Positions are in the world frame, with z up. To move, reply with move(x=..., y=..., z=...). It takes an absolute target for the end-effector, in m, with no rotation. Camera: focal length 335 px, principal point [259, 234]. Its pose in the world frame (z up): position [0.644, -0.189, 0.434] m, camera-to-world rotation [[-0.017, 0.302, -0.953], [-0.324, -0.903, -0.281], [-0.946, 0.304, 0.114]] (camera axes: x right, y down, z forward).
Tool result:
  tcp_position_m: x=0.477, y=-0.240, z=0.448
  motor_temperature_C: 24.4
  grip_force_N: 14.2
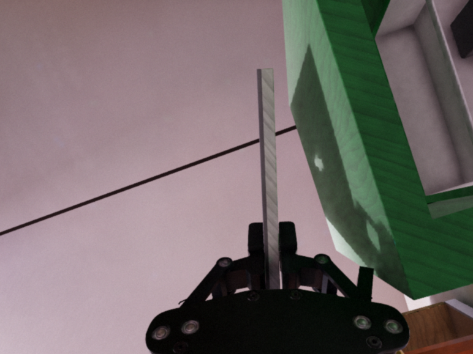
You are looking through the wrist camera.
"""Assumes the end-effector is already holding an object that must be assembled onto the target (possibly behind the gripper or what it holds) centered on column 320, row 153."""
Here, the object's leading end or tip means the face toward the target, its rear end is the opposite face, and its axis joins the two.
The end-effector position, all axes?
x=0.477, y=-0.240, z=0.448
